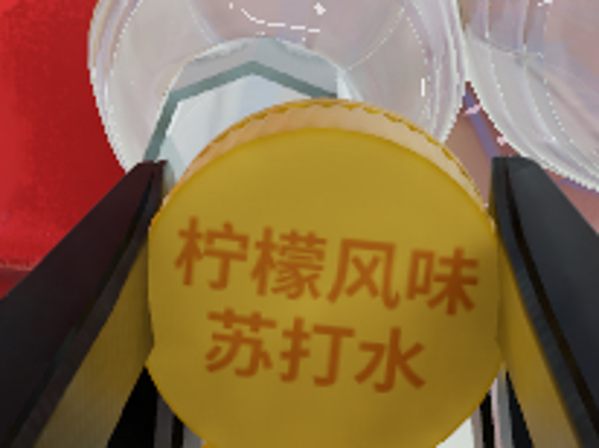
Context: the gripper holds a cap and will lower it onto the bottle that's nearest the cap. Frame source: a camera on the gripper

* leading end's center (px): (326, 261)
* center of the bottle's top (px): (254, 174)
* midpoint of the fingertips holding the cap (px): (326, 219)
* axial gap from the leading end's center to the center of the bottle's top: 20 mm
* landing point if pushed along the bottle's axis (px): (326, 193)
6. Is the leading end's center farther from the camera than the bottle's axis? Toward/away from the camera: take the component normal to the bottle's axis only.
yes
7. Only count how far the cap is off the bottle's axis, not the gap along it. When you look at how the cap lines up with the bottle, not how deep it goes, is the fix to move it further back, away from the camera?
No
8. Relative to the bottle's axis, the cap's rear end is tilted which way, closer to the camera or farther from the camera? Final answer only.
closer
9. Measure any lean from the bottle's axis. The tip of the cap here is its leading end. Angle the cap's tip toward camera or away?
toward
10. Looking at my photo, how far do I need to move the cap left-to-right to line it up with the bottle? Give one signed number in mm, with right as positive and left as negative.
-8 mm
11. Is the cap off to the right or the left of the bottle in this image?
The right
